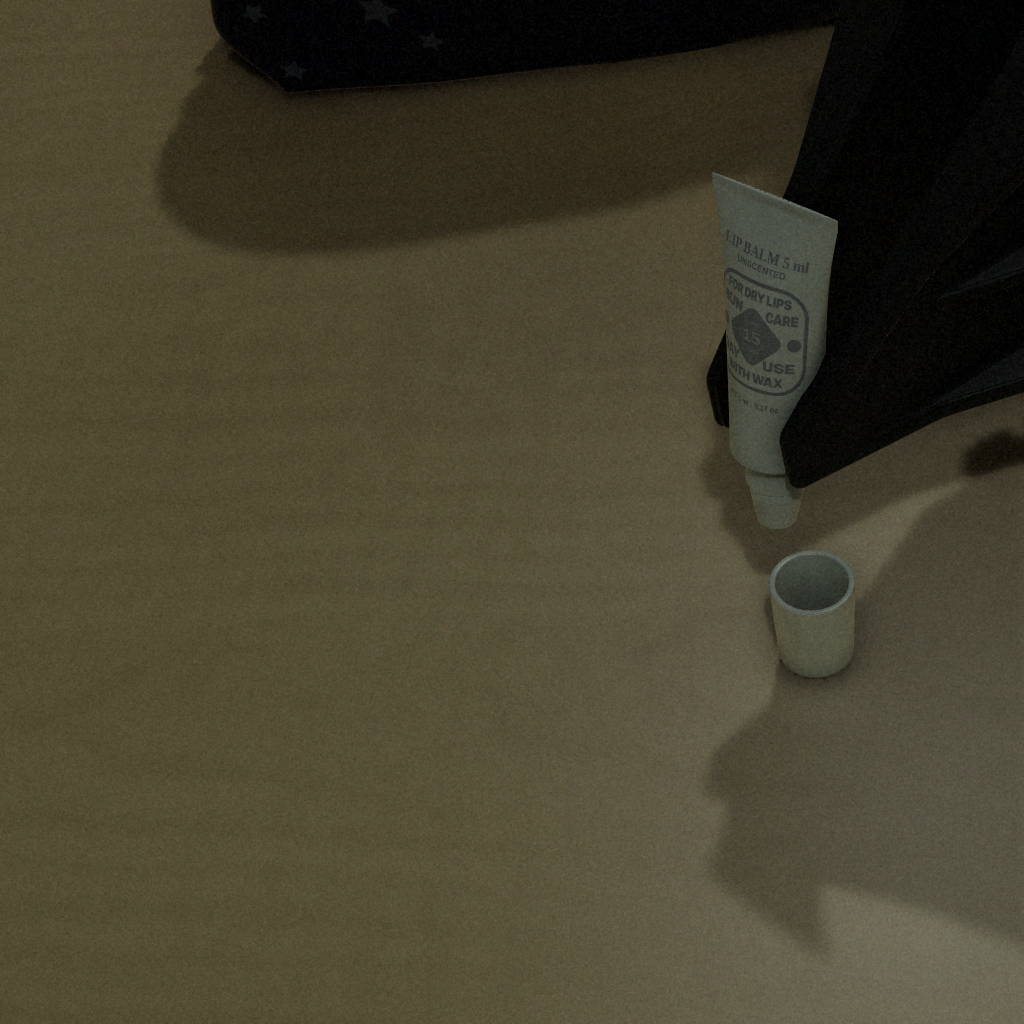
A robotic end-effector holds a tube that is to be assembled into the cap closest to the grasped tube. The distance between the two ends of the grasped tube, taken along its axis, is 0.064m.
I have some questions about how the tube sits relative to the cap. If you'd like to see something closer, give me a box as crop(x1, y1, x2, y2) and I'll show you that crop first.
crop(580, 280, 950, 650)
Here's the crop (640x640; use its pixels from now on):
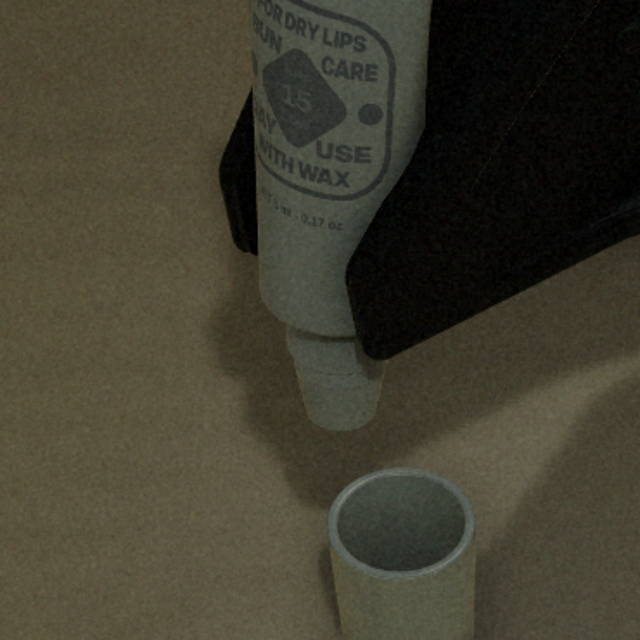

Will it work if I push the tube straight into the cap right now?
No. Swing the tube's top 3.6° to the left and 8.4° toward the viewer, pivoting on its leading end. Shift the tube 5.1 mm to the right and 2.1 mm toward the viewer. Then guide it straight in.
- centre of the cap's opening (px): (400, 522)
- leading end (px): (340, 413)
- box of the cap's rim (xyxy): [337, 475, 464, 571]
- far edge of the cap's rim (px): (396, 475)
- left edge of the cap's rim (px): (337, 527)
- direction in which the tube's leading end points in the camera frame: [0.08, 0.78, 0.62]
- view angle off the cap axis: 41.0°
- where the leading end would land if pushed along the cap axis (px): (349, 510)
